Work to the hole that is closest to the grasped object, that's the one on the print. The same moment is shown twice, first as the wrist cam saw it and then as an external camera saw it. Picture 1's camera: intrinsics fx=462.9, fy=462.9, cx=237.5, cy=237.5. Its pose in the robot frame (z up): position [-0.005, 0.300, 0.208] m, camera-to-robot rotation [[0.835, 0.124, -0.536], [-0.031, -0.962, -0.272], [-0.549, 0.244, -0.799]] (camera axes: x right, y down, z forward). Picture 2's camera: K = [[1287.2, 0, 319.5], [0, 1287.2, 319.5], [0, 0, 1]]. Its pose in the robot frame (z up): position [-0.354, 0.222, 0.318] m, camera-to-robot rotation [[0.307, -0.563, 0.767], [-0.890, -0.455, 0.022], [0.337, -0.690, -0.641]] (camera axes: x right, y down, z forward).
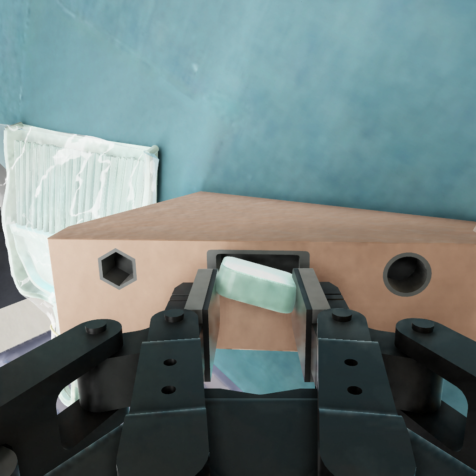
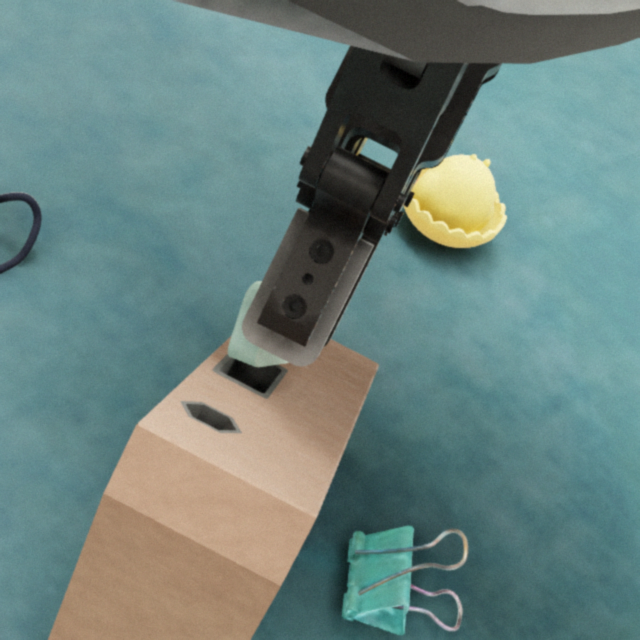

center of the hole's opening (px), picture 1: (257, 272)
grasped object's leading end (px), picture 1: (256, 277)
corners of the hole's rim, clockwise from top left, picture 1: (215, 253), (300, 254), (299, 290), (216, 288)
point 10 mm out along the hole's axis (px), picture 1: (256, 281)
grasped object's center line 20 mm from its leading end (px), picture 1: (257, 289)
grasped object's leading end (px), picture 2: (259, 359)
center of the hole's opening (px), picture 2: (251, 370)
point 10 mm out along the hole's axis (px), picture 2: (267, 339)
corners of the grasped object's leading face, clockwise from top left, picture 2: (224, 355), (262, 351), (291, 362), (255, 367)
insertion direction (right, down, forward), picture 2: [-0.44, 0.87, 0.21]
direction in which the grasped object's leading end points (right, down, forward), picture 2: [-0.30, 0.95, 0.14]
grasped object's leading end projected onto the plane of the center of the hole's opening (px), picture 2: (253, 371)
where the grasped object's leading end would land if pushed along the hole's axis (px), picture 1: (257, 273)
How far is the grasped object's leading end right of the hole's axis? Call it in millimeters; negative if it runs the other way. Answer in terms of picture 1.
0.0
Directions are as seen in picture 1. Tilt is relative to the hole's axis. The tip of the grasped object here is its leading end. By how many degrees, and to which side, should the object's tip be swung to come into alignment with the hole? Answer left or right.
2 degrees, right
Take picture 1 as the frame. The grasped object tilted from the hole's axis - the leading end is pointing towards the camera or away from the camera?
away
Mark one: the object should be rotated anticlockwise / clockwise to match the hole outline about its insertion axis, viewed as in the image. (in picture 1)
anticlockwise
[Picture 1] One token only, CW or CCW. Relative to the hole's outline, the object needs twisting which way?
CCW
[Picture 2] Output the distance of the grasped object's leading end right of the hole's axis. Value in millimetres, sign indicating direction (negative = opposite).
0.5
